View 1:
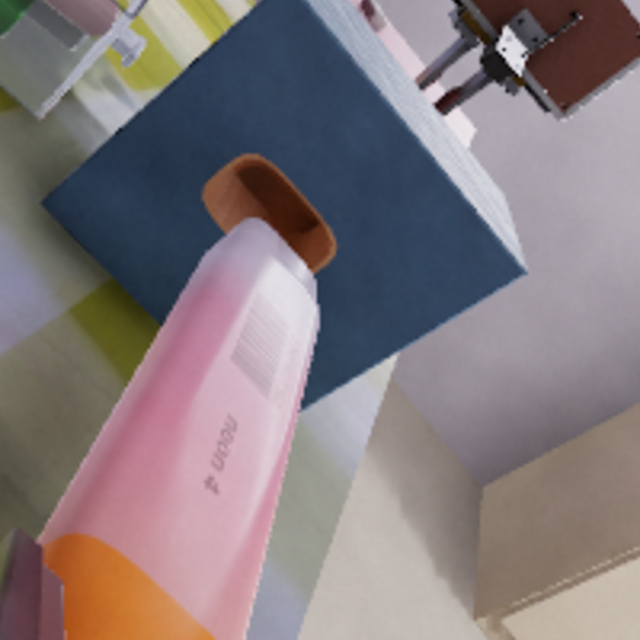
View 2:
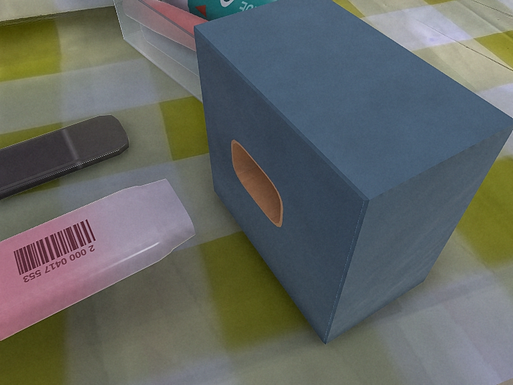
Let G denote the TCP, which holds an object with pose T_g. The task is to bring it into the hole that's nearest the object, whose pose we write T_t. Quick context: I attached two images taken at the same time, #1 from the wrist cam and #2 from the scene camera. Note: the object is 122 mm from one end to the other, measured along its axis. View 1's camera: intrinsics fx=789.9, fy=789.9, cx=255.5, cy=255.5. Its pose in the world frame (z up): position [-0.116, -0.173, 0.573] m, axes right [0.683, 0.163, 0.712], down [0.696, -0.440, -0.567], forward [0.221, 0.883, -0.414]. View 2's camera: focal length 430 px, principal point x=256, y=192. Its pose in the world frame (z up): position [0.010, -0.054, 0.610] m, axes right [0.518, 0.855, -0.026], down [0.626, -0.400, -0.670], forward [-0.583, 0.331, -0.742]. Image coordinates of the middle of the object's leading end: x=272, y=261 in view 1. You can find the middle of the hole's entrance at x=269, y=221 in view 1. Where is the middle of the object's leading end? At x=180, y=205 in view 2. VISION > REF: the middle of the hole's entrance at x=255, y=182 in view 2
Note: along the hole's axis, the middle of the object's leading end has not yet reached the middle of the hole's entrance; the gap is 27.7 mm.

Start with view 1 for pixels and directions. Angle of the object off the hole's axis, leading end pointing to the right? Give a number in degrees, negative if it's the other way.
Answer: 1.8
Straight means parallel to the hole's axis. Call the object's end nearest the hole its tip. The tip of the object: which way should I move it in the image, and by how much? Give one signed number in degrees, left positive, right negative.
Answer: 1.8°
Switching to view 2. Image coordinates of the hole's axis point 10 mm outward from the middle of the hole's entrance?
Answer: x=230, y=194
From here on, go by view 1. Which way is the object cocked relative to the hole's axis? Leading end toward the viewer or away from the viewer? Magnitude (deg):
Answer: Toward, 1.4 degrees
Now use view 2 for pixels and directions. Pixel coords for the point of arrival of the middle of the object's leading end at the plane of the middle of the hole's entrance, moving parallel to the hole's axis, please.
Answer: x=256, y=171
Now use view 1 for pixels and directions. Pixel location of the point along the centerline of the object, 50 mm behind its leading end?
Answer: x=212, y=415
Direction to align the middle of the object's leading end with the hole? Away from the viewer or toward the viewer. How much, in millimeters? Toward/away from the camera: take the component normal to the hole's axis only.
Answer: Away, 5 mm
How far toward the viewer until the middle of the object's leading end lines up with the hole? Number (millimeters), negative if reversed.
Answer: -5
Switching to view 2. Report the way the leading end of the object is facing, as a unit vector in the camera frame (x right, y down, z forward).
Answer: [0.86, -0.41, 0.30]
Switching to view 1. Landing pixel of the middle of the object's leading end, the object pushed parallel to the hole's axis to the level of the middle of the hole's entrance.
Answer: x=289, y=209
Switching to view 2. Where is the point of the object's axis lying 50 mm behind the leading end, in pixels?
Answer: x=15, y=282
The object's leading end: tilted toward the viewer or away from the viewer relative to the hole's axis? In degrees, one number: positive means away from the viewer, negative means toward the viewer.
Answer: -2.1
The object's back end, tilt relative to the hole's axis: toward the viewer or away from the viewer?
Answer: Away
